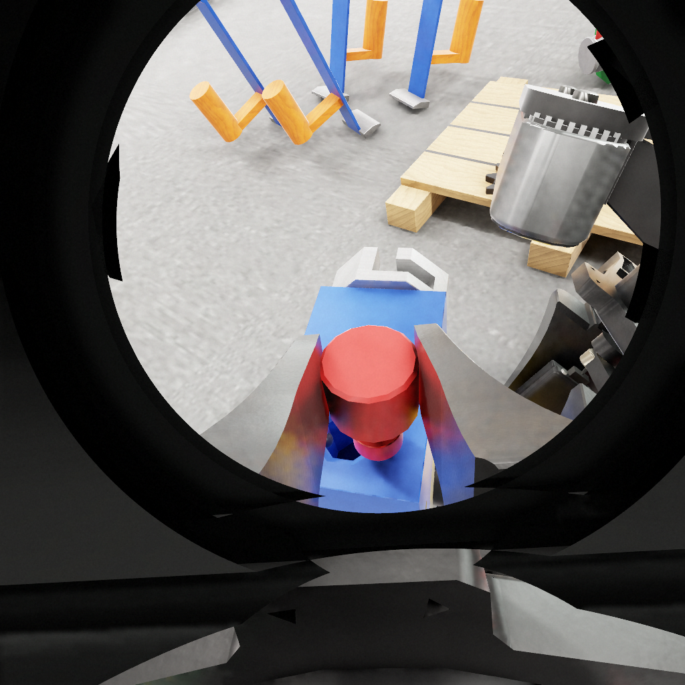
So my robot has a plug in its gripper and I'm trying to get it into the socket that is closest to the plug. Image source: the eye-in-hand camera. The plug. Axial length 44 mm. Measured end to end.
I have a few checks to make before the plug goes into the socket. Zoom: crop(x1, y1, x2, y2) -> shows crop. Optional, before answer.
crop(300, 300, 510, 510)
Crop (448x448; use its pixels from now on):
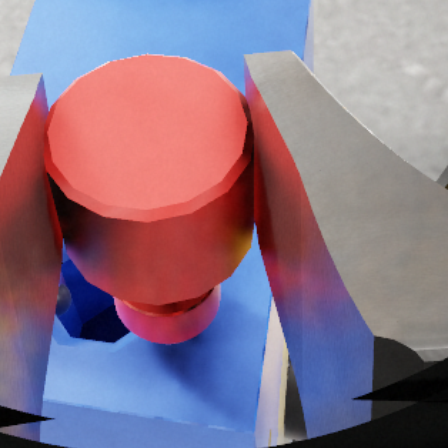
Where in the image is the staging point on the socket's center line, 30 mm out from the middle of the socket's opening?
(64, 183)
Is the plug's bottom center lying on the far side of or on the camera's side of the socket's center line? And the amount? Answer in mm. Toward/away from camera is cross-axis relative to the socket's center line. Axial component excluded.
9 mm to the camera's side
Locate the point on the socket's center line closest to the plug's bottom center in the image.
(99, 278)
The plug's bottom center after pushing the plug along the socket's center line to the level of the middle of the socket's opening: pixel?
(170, 314)
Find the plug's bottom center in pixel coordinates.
(168, 308)
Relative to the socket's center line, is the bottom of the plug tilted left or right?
Left
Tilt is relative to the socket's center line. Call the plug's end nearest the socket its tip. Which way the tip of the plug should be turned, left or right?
It should be turned to the right.
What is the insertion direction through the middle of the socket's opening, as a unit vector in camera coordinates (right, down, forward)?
[0.18, 0.61, 0.77]
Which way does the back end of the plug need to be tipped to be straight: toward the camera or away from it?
The back end needs to be tipped toward the camera.
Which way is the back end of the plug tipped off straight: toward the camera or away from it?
The back end is tipped away from the camera.
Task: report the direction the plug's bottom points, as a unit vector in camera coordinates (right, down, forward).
[0.12, 0.66, 0.74]
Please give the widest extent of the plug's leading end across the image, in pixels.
88
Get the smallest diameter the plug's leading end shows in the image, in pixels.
78
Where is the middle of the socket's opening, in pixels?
(101, 284)
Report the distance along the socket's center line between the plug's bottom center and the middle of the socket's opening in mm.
2 mm
